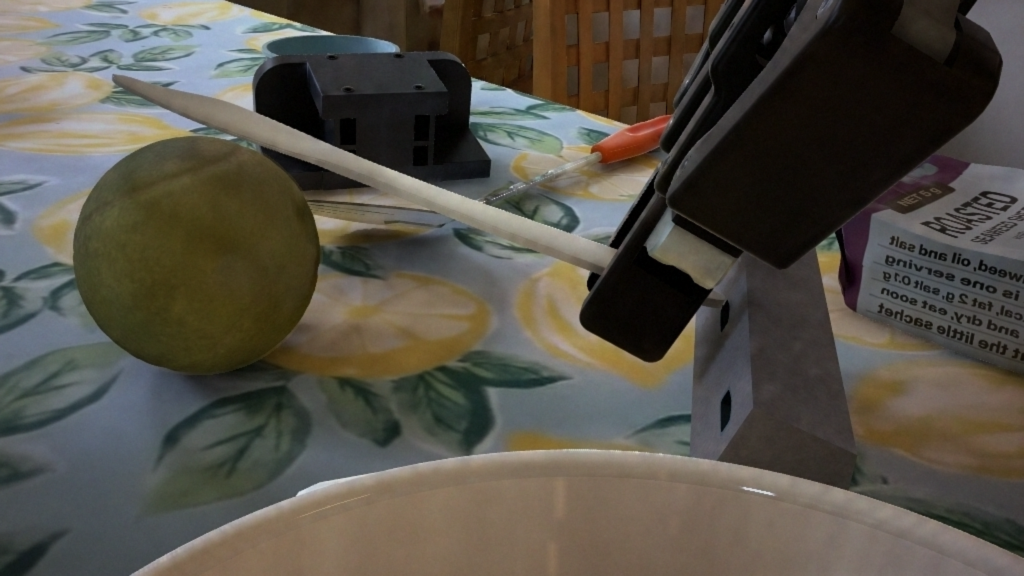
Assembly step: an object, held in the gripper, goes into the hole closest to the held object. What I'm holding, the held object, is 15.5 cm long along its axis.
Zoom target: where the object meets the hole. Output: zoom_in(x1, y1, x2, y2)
zoom_in(680, 250, 780, 350)
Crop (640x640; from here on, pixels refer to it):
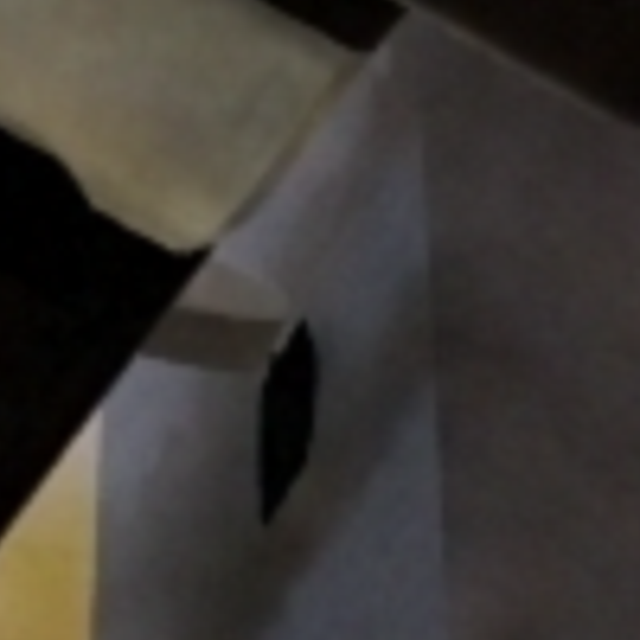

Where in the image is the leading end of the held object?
(275, 336)

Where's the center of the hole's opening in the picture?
(287, 414)

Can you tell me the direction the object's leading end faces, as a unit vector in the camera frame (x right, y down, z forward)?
[0.94, 0.35, -0.03]

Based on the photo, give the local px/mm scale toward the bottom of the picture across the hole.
27.1

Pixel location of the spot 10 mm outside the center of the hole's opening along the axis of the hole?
(44, 301)

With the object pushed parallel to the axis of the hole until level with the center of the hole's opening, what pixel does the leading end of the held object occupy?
(321, 357)

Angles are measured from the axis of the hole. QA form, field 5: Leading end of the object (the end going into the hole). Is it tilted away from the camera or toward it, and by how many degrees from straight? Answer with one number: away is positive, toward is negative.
-3°

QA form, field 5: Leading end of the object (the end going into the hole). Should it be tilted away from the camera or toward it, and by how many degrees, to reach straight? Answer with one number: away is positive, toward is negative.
3°
